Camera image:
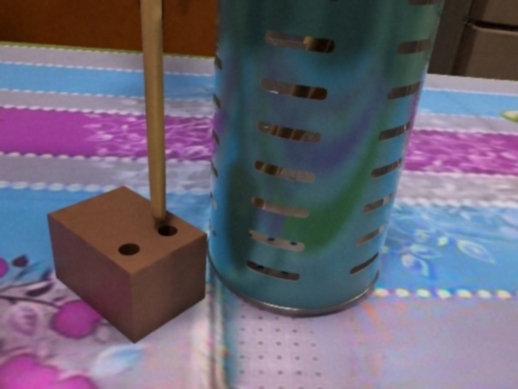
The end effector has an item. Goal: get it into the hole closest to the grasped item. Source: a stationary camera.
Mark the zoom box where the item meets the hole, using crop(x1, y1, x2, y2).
crop(100, 150, 210, 260)
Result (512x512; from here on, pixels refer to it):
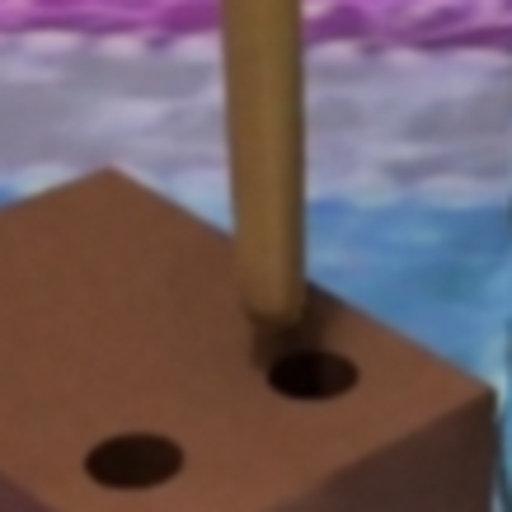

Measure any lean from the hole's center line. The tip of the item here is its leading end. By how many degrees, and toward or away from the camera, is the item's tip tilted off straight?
13.2 degrees, toward the camera.

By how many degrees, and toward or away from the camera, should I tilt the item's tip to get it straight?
13.2 degrees, away from the camera.

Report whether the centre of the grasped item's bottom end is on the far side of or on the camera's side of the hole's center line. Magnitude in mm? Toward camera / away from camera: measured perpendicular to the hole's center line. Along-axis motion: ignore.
Far side, 1 mm

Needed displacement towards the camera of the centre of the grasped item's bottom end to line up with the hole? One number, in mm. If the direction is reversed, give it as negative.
1

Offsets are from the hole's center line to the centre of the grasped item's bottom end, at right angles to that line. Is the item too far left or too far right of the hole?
left

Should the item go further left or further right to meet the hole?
right
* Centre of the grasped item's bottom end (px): [272, 327]
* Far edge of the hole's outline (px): [312, 350]
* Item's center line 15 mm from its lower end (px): [266, 129]
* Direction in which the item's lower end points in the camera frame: [-0.02, 0.96, 0.27]
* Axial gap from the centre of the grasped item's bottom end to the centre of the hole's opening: 4 mm
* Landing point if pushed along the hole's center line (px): [273, 369]
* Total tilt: 13.2 degrees
